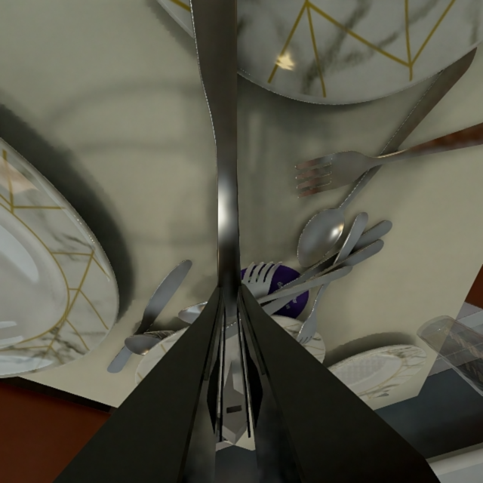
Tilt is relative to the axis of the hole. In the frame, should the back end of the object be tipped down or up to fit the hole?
down
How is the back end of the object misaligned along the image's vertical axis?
Tilted up
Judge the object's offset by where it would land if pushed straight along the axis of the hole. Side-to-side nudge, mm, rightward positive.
6.2 mm
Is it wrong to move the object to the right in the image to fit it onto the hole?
No
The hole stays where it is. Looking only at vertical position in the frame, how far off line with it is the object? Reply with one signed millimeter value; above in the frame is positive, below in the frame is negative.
+5.3 mm
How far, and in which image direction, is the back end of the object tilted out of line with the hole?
3° to the left
